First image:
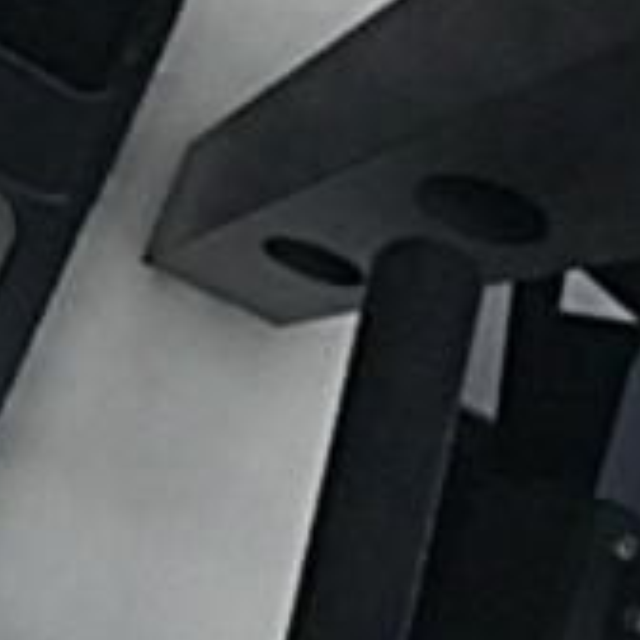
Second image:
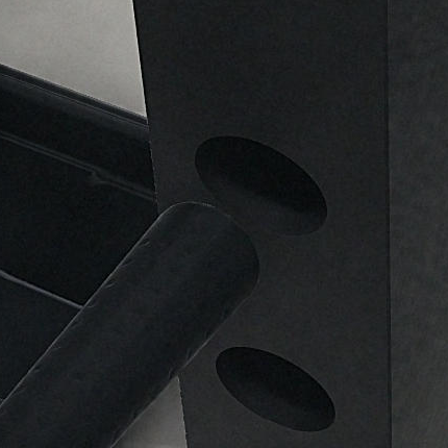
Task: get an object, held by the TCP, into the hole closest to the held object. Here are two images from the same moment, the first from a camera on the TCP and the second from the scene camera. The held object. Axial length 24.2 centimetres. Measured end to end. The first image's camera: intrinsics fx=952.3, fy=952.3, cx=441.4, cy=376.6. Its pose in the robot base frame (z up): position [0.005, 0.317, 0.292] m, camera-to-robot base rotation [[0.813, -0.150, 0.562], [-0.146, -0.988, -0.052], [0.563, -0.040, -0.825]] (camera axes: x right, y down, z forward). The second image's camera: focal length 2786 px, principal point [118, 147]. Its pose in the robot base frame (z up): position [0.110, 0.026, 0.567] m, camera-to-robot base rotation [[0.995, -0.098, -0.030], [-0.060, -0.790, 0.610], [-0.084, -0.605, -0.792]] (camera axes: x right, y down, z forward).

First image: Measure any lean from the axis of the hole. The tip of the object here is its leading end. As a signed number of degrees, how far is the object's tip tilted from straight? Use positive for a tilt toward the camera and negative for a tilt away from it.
-14°

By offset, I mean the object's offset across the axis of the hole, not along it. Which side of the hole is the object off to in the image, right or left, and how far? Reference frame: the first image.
Left, 6.2 mm

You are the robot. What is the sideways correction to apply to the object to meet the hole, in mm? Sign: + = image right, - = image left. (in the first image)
+6.2 mm

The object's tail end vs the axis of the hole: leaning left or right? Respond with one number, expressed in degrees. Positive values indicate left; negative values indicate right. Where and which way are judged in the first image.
-5

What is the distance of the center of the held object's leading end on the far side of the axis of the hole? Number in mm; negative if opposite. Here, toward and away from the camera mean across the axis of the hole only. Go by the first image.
+2.5

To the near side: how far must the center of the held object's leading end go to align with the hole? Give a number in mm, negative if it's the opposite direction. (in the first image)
+2.5
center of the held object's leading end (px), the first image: [430, 267]
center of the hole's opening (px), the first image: [481, 212]
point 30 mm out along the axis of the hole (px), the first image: [436, 354]
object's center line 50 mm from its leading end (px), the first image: [374, 508]
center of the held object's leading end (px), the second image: [212, 247]
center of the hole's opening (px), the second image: [260, 186]
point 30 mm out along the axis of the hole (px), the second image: [189, 307]
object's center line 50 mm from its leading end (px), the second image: [72, 405]
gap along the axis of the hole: 13.1 mm
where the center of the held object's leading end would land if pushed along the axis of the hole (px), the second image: [242, 195]
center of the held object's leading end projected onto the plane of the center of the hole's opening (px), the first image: [449, 207]
